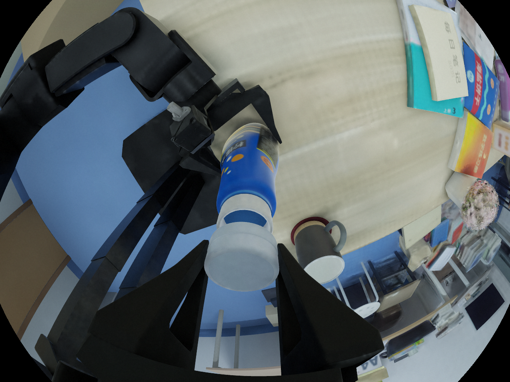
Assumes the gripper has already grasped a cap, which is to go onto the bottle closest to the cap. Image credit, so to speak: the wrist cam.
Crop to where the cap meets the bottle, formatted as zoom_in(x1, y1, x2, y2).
zoom_in(220, 180, 330, 290)
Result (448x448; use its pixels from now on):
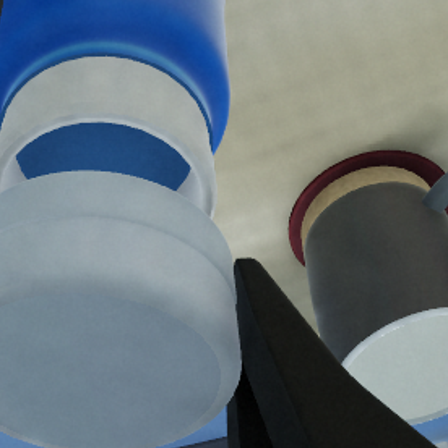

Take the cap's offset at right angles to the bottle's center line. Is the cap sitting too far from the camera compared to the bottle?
Yes

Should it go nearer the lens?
Yes

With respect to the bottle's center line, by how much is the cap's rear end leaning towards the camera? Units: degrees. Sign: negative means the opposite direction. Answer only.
-1

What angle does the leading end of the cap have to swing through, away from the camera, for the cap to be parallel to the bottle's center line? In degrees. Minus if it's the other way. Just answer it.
1

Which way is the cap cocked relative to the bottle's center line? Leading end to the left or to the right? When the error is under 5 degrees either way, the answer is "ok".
ok
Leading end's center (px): [95, 274]
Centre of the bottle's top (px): [100, 205]
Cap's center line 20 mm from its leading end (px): [86, 381]
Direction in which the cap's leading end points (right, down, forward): [0.01, -0.48, 0.88]
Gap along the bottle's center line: 7.1 mm
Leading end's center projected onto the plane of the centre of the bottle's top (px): [97, 243]
